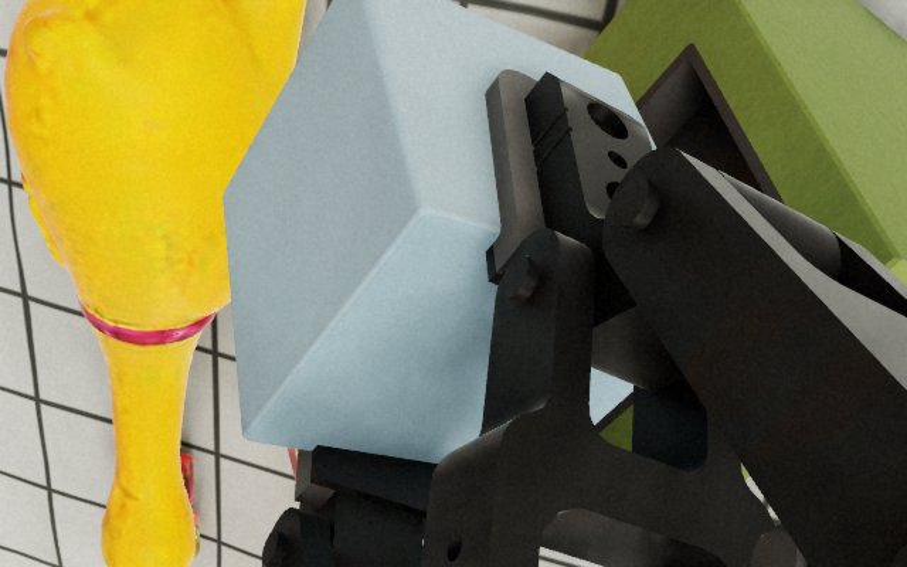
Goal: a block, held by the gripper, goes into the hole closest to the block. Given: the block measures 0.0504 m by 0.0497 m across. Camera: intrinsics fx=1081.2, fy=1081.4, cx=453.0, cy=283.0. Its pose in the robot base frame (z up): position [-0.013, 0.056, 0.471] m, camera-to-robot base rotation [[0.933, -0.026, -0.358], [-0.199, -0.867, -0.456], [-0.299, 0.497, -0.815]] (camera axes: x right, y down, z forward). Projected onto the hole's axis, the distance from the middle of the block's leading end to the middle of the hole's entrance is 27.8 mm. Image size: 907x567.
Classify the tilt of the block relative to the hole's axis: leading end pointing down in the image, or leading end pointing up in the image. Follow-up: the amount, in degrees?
1° up
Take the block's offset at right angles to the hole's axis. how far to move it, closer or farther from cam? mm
farther, 20 mm
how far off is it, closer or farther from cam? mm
closer, 20 mm
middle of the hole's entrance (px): (645,236)
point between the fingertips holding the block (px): (456,248)
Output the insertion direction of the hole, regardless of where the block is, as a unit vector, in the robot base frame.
[0.57, -0.60, -0.56]
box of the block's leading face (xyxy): [461, 69, 738, 492]
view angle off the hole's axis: 50°
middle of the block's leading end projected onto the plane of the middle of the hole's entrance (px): (696,315)
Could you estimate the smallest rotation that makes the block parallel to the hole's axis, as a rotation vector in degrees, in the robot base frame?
[-1, -1, 0]
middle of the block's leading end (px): (576,279)
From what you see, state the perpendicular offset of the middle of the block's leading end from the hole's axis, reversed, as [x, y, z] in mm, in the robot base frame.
[-11.2, 6.6, -18.7]
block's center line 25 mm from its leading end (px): (450,243)
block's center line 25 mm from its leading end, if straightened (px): (450,240)
